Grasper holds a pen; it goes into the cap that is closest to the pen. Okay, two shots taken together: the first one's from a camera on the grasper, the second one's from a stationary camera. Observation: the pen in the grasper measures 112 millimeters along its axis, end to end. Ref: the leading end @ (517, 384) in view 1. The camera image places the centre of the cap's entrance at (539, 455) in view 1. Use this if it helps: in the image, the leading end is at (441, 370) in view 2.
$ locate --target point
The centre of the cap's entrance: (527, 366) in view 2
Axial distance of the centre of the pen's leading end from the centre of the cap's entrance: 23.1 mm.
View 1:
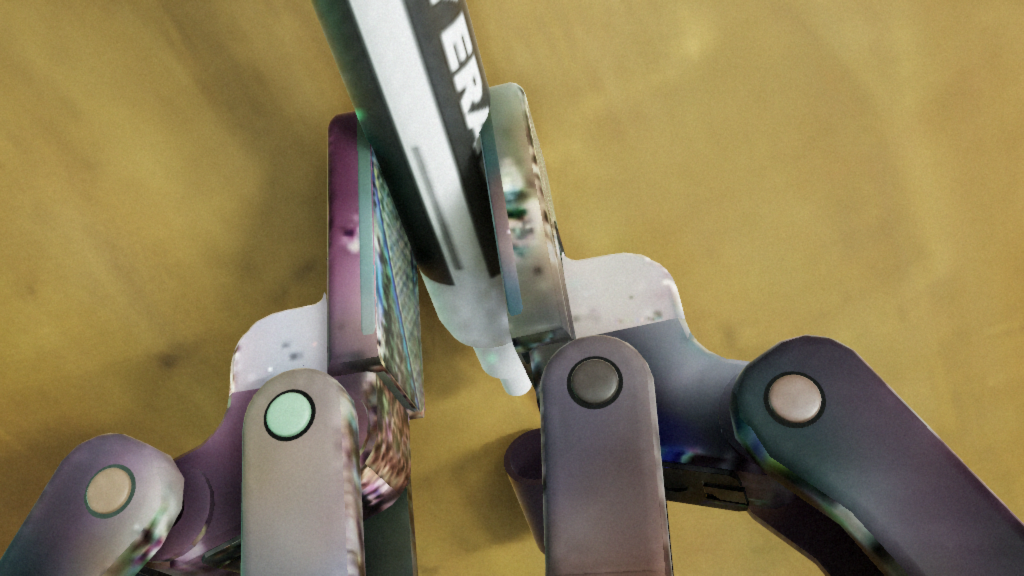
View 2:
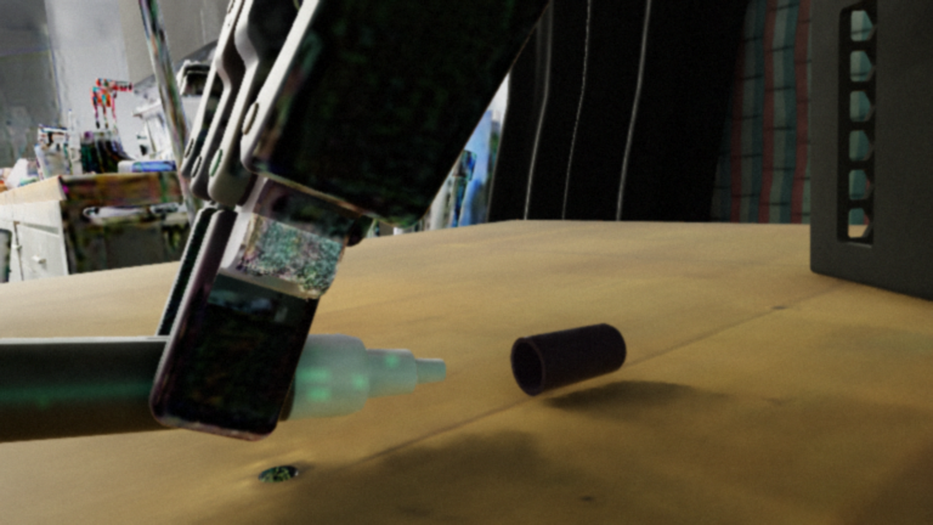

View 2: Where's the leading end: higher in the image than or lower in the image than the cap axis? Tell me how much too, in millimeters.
3.7 mm higher

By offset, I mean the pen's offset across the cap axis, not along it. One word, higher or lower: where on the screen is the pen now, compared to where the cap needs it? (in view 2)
higher
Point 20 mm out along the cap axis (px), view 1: (515, 383)
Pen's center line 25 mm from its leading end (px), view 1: (486, 290)
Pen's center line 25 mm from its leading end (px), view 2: (334, 375)
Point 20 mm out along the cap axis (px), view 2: (456, 383)
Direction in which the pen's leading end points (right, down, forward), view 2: [0.87, 0.04, 0.49]
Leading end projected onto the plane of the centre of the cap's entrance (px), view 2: (524, 351)
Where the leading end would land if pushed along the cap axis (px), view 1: (545, 468)

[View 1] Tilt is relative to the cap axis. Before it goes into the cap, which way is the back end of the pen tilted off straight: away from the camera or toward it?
The back end is tilted 9° toward the camera.

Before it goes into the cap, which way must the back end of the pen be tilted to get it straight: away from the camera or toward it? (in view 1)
The back end must be tilted 9° away from the camera.
